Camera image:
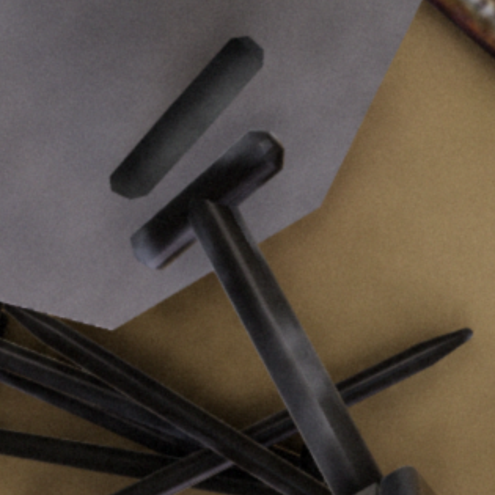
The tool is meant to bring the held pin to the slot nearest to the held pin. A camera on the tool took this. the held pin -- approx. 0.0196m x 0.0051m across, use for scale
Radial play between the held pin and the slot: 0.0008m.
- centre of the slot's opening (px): (186, 120)
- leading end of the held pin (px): (195, 182)
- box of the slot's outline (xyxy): [109, 37, 263, 197]
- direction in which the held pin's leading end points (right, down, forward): [-0.48, -0.86, 0.19]
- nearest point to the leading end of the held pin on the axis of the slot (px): (223, 163)
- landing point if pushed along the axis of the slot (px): (159, 139)
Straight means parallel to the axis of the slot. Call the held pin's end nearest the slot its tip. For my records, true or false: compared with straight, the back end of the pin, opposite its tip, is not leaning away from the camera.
False
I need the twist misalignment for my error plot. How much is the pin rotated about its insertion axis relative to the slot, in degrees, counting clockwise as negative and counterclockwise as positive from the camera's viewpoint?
9°
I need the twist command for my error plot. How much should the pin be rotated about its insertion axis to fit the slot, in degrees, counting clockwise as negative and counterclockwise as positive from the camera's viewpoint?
-9°
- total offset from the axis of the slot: 3 mm
